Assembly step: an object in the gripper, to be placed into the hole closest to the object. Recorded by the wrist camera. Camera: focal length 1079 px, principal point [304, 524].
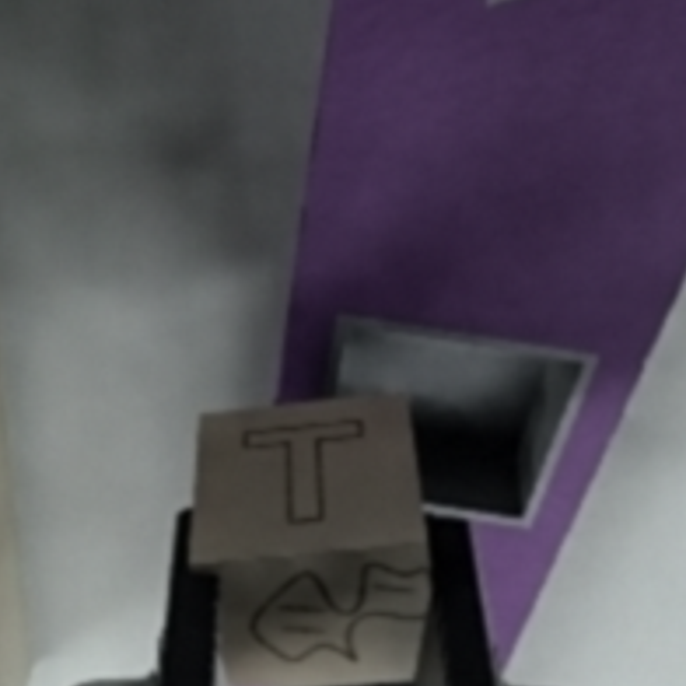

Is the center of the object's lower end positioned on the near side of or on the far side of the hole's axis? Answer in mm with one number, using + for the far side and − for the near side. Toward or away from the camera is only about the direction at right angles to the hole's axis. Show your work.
Leading end at [315, 474], hole at [442, 429]
Gap along the axis ≈ 10.9 mm
Pushed straight in, it lands at [320, 426]
Its miss has a component of 3.4 px to the far side
Scale that way ≈ 4.75 px/mm
Offset = 3.4 / 4.75 = 0.7 mm
Final answer: +0.7
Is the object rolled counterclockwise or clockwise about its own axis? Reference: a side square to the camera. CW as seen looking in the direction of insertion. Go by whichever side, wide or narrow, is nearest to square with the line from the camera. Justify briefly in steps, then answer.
Across its leading end, its midline runs from [217, 484] to [414, 464]
Square to the camera, that would run from [216, 476] to [414, 471]
So it's rolled about 6° counterclockwise
Final answer: counterclockwise
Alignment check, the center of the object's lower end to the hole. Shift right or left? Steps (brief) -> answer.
Leading end at [315, 474], hole at [442, 429]
Gap along the axis ≈ 10.9 mm
Pushed straight in, it lands at [320, 426]
Its miss has a component of 121.2 px left
Scale that way ≈ 6.33 px/mm
Offset = 121.2 / 6.33 = 19.1 mm
Final answer: right
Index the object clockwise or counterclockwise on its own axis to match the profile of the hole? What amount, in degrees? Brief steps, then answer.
Across its leading end, its midline runs from [217, 484] to [414, 464]
Matched to the hole, that would run from [216, 465] to [412, 482]
So it's rolled about 15° counterclockwise
Final answer: clockwise, 15 degrees
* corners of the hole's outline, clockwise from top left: [348, 324], [586, 363], [522, 519], [316, 487]
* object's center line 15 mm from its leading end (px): [316, 546]
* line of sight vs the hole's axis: 42 degrees
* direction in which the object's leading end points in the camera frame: [-0.01, -0.72, 0.69]
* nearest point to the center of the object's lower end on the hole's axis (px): [441, 478]
